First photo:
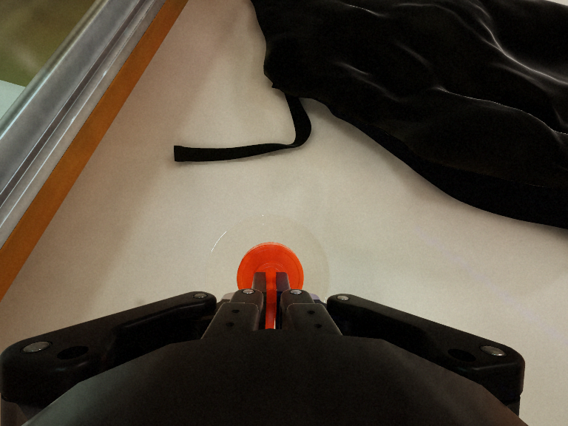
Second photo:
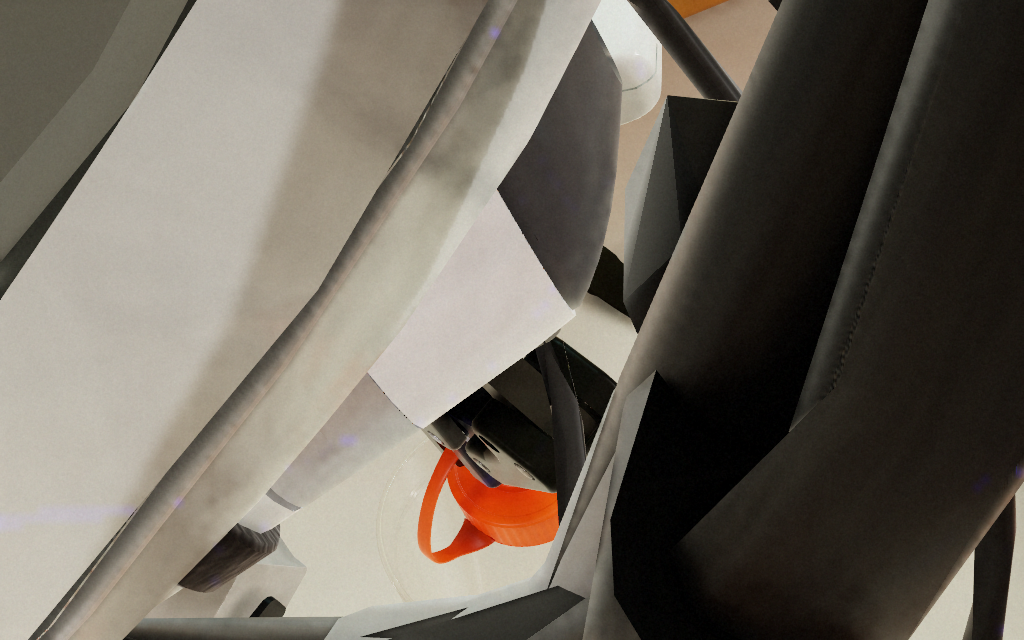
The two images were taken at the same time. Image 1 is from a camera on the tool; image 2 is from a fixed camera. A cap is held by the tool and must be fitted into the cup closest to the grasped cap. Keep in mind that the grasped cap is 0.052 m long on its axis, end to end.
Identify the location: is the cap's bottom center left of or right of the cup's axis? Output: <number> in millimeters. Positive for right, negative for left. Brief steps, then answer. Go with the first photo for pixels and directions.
Bottom at (270, 275), cup at (268, 272)
Gap along the axis ≈ 23.3 mm
Pushed straight in, it lands at (270, 280)
Its miss has a component of 1.5 px right
Scale that way ≈ 1.37 px/mm
Offset = 1.5 / 1.37 = 1.1 mm
So: 1.1
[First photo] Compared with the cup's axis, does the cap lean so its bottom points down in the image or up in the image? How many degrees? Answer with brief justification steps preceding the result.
Bottom at (270, 275)
50 mm back along its center line: (271, 297)
If it were straight, that would be at (270, 260)
The difference has a component of 36.3 px down in the image
At about 2.11 px/mm, that's 36.3 / 2.11 = 17.2 mm
Its top leans asin(17.2 / 50) = 20° that way, so its bottom points up in the image
So: up, 20°
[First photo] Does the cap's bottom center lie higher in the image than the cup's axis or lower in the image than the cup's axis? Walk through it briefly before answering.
Bottom at (270, 275), cup at (268, 272)
Gap along the axis ≈ 23.3 mm
Pushed straight in, it lands at (270, 280)
Its miss has a component of 7.6 px down in the image
Scale that way ≈ 1.39 px/mm
Offset = 7.6 / 1.39 = 5.5 mm
So: lower
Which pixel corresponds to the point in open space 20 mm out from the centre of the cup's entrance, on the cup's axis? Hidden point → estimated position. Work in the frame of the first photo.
(268, 267)
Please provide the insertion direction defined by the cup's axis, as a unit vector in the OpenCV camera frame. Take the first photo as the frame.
[-0.05, 0.35, 0.93]
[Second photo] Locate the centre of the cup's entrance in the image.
(538, 520)
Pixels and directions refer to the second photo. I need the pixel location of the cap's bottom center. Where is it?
(527, 480)
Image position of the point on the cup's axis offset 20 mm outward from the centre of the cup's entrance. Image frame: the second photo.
(537, 474)
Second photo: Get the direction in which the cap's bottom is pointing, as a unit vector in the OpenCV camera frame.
[0.24, 0.47, 0.85]
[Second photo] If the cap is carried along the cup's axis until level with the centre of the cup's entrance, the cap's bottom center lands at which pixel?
(528, 533)
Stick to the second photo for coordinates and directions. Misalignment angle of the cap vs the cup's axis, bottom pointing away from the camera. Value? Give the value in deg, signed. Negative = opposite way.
15
